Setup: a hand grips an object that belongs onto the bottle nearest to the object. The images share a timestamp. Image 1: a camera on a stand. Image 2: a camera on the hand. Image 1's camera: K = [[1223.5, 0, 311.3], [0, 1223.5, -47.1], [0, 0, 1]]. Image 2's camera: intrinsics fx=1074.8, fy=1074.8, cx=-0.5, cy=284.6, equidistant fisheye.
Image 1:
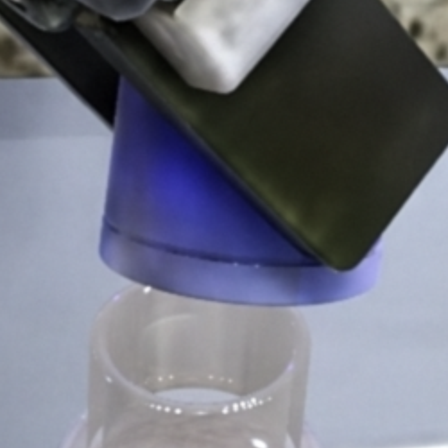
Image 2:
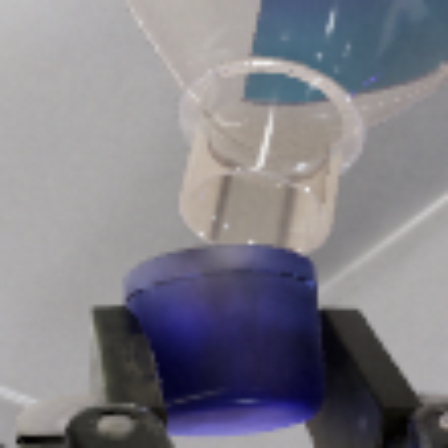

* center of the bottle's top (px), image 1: (201, 335)
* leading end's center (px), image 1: (239, 263)
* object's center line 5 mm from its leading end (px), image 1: (244, 218)
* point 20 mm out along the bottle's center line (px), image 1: (210, 185)
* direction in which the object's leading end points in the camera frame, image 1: [-0.11, 0.99, 0.01]
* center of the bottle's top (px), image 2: (255, 215)
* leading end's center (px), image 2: (219, 276)
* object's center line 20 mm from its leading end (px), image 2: (227, 401)
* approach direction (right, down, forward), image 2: [0.28, -0.83, 0.48]
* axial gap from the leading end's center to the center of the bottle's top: 11.5 mm
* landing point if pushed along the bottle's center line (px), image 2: (231, 217)
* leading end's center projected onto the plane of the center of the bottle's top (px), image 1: (232, 348)
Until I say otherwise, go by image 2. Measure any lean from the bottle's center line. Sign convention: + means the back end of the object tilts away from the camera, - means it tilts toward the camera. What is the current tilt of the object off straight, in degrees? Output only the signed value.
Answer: +14
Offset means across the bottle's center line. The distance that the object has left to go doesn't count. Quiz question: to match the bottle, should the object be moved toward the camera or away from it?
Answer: Toward it
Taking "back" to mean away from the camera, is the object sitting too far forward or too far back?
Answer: too far back
